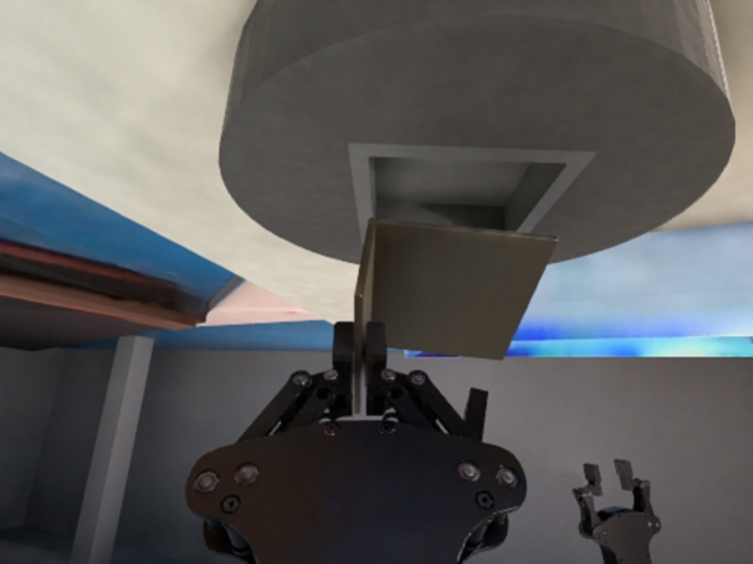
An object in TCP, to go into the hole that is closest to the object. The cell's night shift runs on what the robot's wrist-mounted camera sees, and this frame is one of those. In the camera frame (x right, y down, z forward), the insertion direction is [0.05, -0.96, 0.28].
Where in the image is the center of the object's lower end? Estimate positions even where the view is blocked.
(445, 296)
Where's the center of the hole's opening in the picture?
(450, 209)
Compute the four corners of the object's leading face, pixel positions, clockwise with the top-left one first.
(368, 216), (558, 234), (502, 356), (364, 341)
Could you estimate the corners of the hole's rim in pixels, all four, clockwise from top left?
(368, 156), (568, 163), (505, 245), (373, 239)
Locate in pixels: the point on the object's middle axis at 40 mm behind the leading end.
(446, 376)
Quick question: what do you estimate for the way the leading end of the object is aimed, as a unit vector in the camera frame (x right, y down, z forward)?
[0.10, -0.72, 0.69]
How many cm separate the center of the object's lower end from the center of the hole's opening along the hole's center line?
4.2 cm
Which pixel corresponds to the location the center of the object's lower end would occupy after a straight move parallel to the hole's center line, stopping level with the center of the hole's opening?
(446, 208)
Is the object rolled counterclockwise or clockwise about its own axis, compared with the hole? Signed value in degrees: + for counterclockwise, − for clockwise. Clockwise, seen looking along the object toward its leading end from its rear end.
-1
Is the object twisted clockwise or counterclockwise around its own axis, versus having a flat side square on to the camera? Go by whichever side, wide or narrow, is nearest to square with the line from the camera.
Clockwise
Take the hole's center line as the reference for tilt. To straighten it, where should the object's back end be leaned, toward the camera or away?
It should be leaned away from the camera.
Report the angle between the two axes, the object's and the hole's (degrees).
28 degrees
